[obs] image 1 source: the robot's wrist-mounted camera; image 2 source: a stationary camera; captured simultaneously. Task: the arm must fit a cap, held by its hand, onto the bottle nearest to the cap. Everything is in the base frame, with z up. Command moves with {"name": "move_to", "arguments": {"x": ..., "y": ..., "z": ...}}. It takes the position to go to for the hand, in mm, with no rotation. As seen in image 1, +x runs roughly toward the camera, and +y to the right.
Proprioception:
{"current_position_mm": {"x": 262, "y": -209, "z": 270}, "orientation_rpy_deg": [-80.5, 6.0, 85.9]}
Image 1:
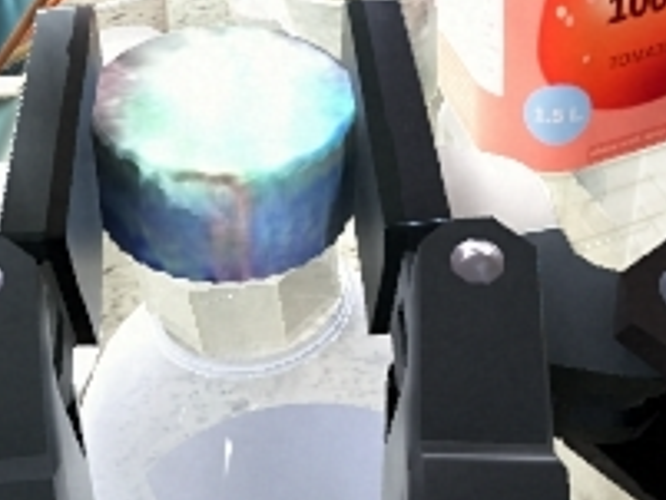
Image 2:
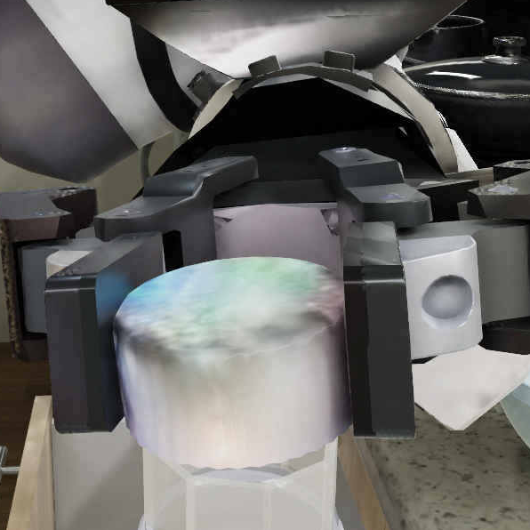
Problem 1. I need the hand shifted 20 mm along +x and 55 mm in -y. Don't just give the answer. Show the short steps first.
Now at {"x": 262, "y": -209, "z": 270}
Move by {"x": 20, "y": -55, "z": 0}
x: 262 + 20 = 282
y: -209 - 55 = -264
z: 270 + 0 = 270
Answer: {"name": "move_to", "arguments": {"x": 282, "y": -264, "z": 270}}

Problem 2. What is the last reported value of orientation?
[-80.5, 6.0, 85.9]
